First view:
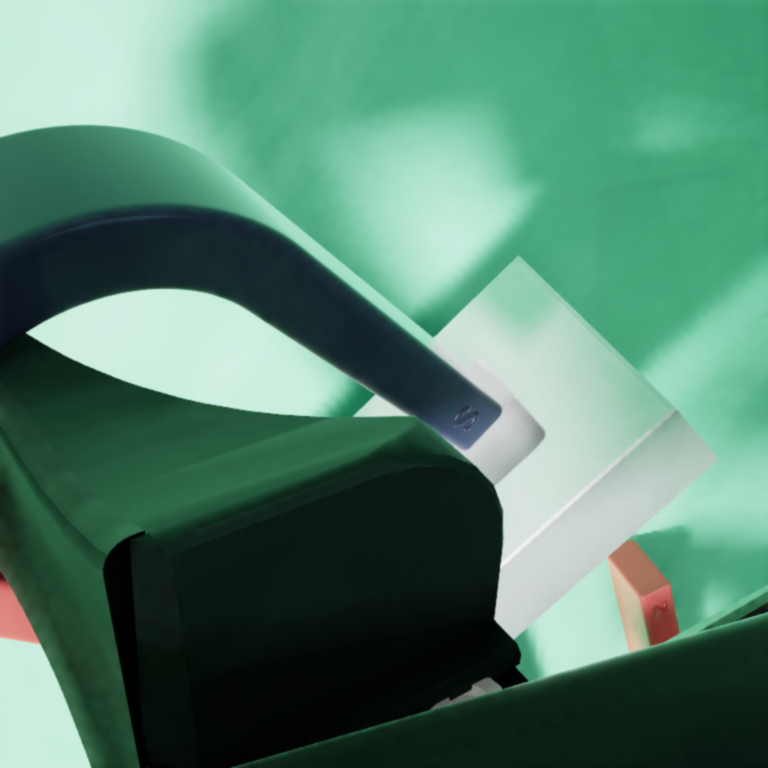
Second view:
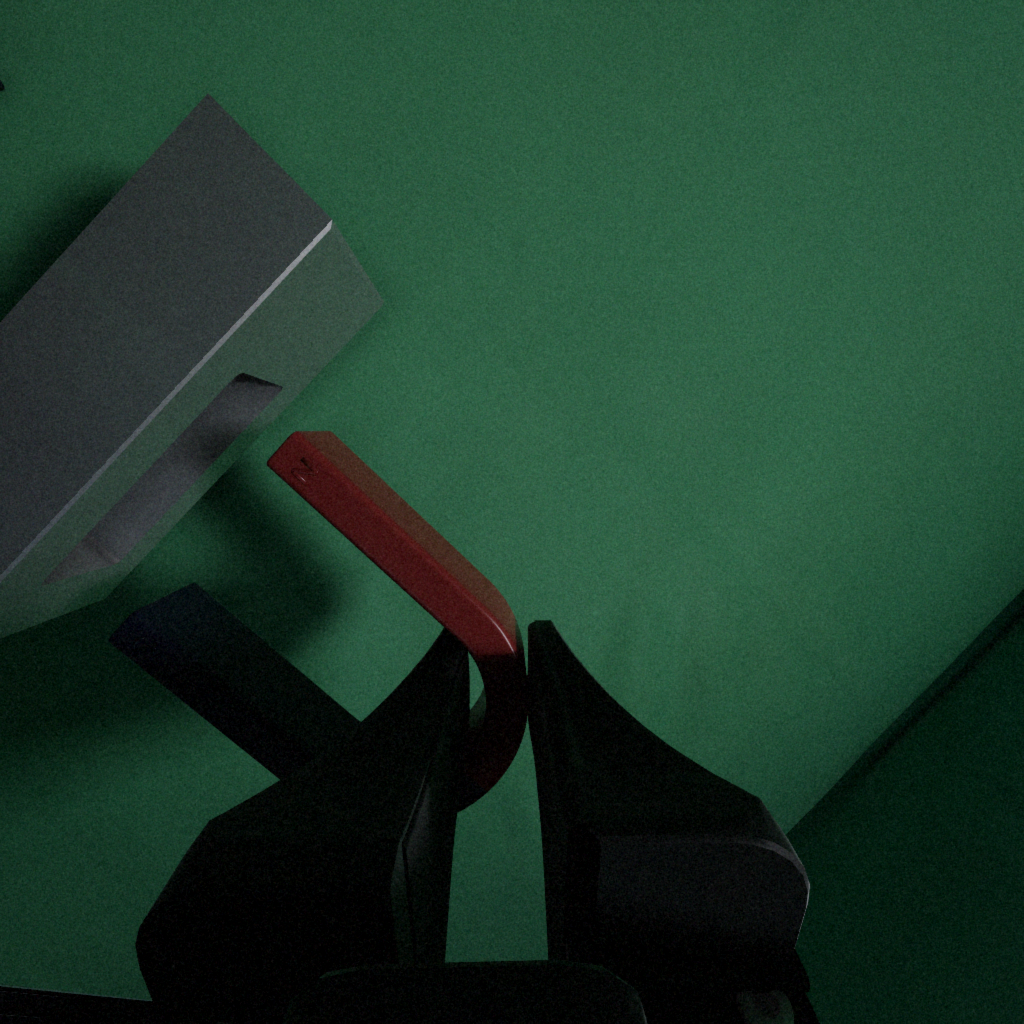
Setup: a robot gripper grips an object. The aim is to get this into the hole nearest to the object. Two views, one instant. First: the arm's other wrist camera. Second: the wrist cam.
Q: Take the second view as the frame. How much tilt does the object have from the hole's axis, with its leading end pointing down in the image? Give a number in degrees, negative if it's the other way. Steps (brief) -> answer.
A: Leading end at (224,527)
50 mm back along its center line: (396,678)
If it were straight, that would be at (396,678)
The difference has a component of 0.4 px down in the image
At about 4.76 px/mm, that's 0.4 / 4.76 = 0.1 mm
Its tail end leans asin(0.1 / 50) = 0° that way
Answer: 0
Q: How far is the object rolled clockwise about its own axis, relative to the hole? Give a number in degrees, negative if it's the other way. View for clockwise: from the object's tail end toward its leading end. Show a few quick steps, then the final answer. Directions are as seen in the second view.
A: Across its leading end, its midline runs from (138,620) to (314,429)
Matched to the hole, that would run from (132,623) to (317,430)
So it's rolled about 4° counterclockwise
Answer: -4
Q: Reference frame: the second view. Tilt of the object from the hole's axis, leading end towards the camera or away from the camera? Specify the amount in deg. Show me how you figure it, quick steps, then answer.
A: Leading end at (224,527)
50 mm back along its center line: (396,678)
If it were straight, that would be at (396,678)
The difference has a component of 0.2 px away from the camera
At about 0.79 px/mm, that's 0.2 / 0.79 = 0.3 mm
Its tail end leans asin(0.3 / 50) = 0° that way
Answer: 0°
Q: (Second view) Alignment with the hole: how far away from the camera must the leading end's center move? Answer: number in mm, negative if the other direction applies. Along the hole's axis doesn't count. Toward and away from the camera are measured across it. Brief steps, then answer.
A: The second view: leading end at (224,527), hole at (172,478)
The first view: leading end at (344,507), hole at (389,509)
Let g be the gap along the axis, d the offset away from the second view's camera, and s the offset downward in the second view
s ≈ 0.6 mm
In the second view it looks 13.7 mm out along the axis: 0.94 g + 0.35 d = 13.7
In the first view it looks 2.8 mm across the axis (down is positive): -0.78 d - 0.63 s = 2.8
Solving: g = 16.1 mm, d = -4.1 mm
Answer: 4.1
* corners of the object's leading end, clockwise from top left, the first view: (433,337), (509,412), (250,683), (199,589)
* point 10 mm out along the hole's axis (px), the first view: (358,494)
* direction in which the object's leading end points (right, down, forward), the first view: [0.52, 0.36, 0.77]
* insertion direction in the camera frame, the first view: [0.52, 0.35, 0.78]
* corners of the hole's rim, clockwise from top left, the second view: (239,371), (284,387), (118,563), (37,587)
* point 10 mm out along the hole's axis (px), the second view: (208,509)
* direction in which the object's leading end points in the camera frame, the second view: [-0.71, -0.69, -0.13]
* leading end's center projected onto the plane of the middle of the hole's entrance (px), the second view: (163,475)
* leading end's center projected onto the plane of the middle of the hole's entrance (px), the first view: (395,530)
